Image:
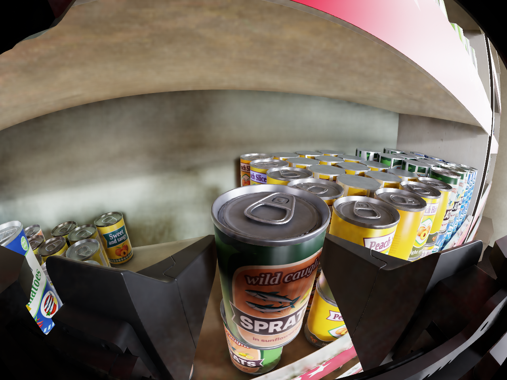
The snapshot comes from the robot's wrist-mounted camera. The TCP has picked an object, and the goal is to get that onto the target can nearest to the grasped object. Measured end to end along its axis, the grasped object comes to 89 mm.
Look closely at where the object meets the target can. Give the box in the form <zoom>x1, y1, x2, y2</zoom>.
<zoom>140, 110, 410, 380</zoom>
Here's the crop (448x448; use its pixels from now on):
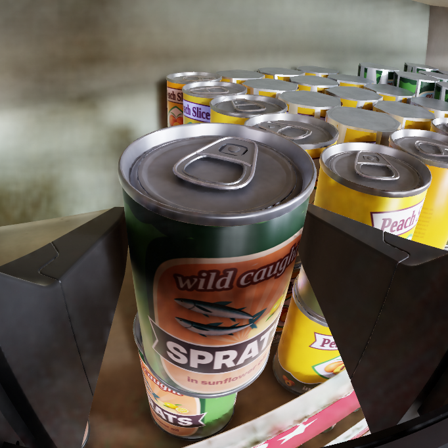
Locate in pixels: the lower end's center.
(206, 344)
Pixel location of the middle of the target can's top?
(192, 323)
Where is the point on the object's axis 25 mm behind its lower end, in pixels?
(208, 309)
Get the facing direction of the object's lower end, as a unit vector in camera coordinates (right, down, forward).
[0.00, 0.92, 0.38]
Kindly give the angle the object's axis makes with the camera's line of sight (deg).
33
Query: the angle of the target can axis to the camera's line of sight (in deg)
39
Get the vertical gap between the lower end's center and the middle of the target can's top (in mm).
1.8
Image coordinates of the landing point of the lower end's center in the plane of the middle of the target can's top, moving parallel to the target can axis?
(206, 346)
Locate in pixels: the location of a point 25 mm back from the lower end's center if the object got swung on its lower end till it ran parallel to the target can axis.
(207, 306)
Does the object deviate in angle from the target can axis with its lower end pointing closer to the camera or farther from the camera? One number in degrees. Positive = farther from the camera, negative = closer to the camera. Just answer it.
3
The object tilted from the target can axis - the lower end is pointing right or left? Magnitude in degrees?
1 degree left
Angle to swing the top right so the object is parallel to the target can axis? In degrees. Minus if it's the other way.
-1
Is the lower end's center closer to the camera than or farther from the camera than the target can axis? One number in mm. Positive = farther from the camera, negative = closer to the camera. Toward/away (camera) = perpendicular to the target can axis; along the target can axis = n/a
-13.1
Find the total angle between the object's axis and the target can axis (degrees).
3
